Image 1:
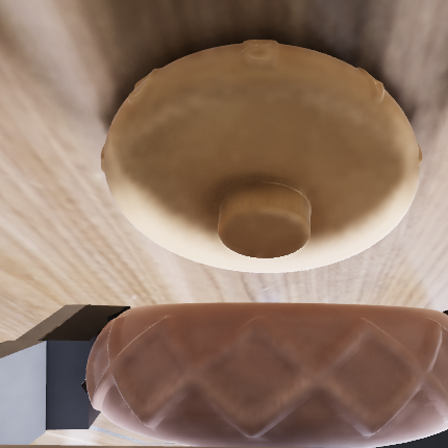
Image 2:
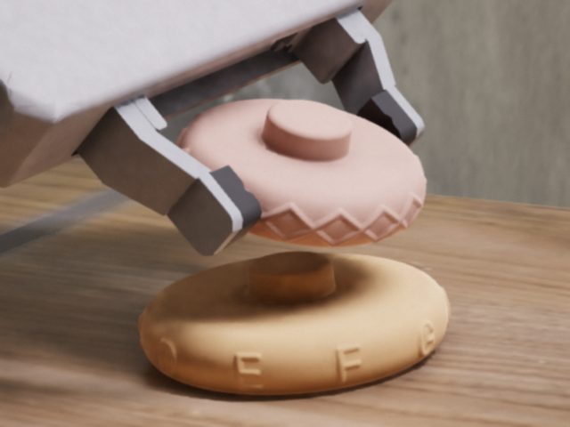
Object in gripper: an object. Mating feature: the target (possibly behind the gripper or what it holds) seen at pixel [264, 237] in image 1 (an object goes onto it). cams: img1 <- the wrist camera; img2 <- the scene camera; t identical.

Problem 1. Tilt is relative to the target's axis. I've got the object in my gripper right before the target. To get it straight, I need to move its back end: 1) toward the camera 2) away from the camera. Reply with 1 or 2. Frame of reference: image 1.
1
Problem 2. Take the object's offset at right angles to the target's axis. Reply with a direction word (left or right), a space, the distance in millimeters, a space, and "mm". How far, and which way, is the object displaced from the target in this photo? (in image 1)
right 6.4 mm
